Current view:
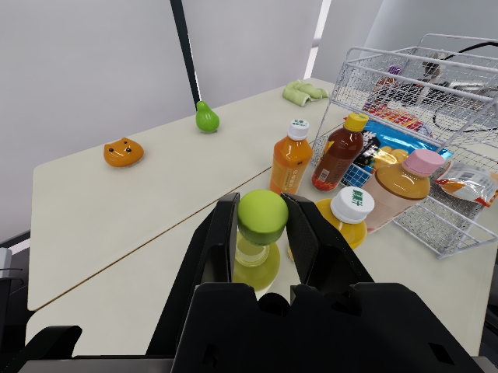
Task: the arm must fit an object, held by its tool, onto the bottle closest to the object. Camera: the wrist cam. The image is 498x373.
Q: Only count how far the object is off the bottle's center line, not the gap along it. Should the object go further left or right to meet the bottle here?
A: left
